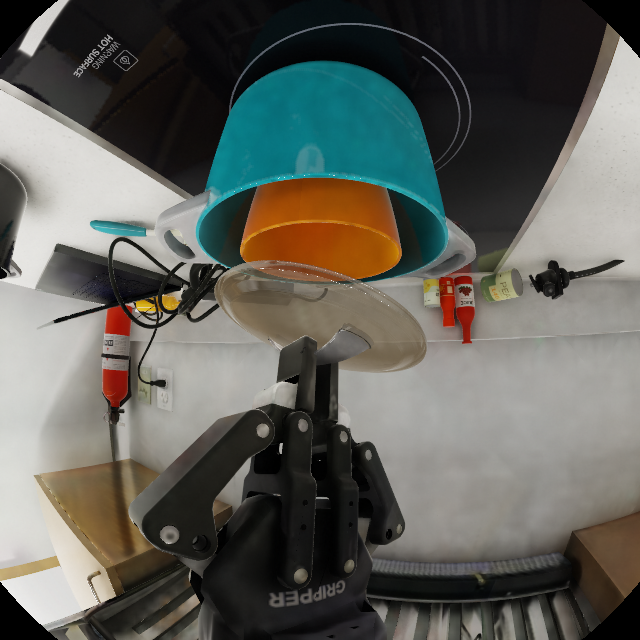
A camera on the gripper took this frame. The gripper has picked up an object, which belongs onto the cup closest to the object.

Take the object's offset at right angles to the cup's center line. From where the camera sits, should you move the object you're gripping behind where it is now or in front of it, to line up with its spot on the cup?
In front
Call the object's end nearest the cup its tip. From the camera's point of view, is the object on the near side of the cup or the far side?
The far side.
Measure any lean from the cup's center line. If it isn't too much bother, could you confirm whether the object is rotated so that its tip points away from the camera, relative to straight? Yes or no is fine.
Yes
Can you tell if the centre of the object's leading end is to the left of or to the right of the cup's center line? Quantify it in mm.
0 mm
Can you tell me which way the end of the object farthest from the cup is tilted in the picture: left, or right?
Left
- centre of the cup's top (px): (320, 259)
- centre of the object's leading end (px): (318, 326)
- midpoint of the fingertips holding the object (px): (308, 350)
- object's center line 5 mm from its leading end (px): (315, 334)
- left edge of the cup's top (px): (241, 259)
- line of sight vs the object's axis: 69°
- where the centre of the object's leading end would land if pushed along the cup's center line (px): (319, 270)
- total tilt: 21°
